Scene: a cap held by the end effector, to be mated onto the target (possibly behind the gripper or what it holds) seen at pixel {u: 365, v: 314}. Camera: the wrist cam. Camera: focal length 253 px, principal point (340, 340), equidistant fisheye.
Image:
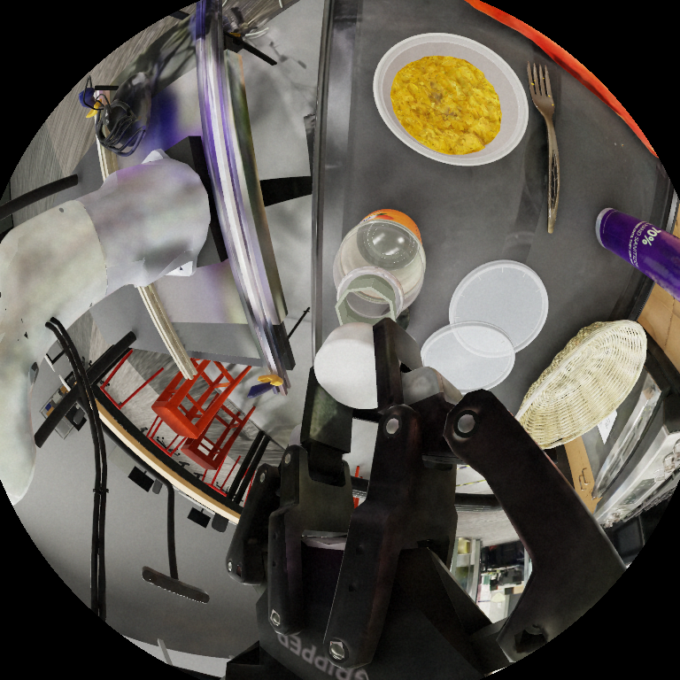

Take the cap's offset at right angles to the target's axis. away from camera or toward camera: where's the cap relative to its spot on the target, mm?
away from camera, 8 mm
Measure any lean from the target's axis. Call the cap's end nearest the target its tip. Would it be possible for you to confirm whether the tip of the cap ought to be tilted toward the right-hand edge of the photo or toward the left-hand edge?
It ought to be tilted toward the left-hand edge.
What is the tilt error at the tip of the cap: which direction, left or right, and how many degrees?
Right, 6.5°
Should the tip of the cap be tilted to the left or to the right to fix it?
The tip should be tilted to the left.
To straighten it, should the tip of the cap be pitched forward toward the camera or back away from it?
The tip should be pitched forward toward the camera.
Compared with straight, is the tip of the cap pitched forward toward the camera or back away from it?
The tip is pitched back away from the camera.
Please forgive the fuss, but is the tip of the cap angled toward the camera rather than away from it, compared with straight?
No
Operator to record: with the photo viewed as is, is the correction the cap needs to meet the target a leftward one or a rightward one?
Leftward
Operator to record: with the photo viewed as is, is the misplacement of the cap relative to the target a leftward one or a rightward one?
Rightward
